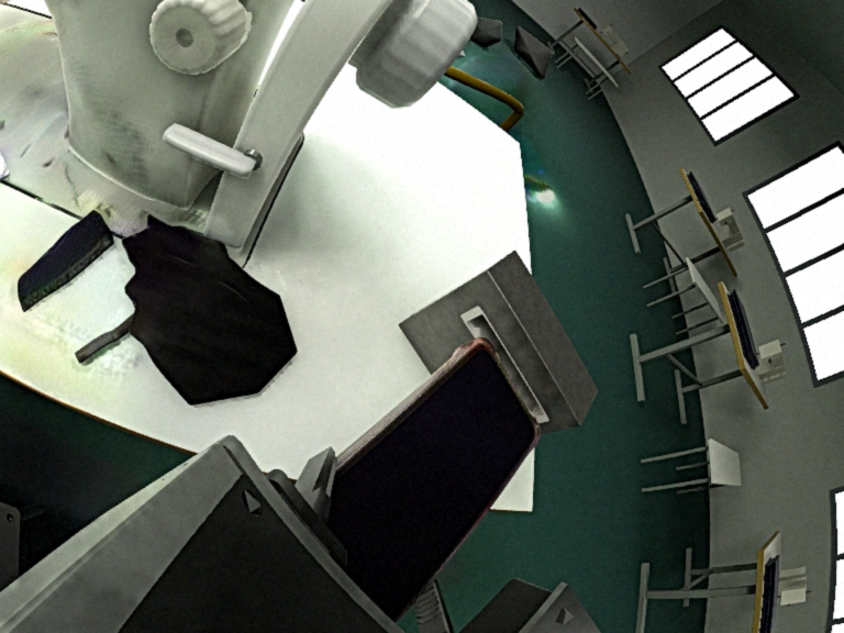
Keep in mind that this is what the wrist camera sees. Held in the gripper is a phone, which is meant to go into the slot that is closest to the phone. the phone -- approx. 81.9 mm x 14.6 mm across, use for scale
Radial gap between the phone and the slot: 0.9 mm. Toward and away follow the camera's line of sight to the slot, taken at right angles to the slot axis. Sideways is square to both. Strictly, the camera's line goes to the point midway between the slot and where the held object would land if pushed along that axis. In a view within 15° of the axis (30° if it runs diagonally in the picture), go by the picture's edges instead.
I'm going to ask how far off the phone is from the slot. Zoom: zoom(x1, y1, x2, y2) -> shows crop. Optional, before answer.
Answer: zoom(250, 210, 640, 600)
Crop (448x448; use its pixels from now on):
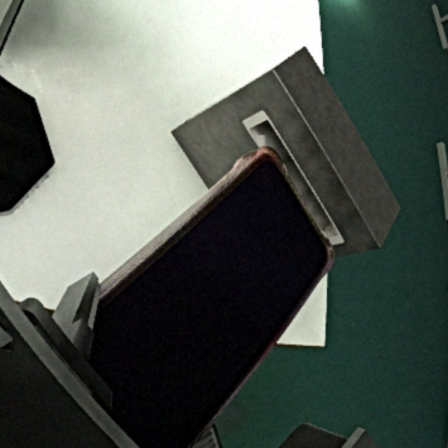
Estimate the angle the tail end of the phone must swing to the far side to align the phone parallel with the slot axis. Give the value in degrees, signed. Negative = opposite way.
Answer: -0.3
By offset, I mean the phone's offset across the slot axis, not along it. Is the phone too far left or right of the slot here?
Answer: right
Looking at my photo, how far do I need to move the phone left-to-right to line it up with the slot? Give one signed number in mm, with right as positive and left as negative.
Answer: -8.6 mm
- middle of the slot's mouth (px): (295, 182)
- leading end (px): (297, 202)
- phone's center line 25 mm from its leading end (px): (276, 228)
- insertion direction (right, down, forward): [0.60, -0.42, 0.68]
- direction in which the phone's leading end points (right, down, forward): [0.60, -0.42, 0.67]
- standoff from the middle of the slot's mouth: 0.0138 m
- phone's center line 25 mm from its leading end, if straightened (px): (276, 228)
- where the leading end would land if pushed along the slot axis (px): (307, 189)
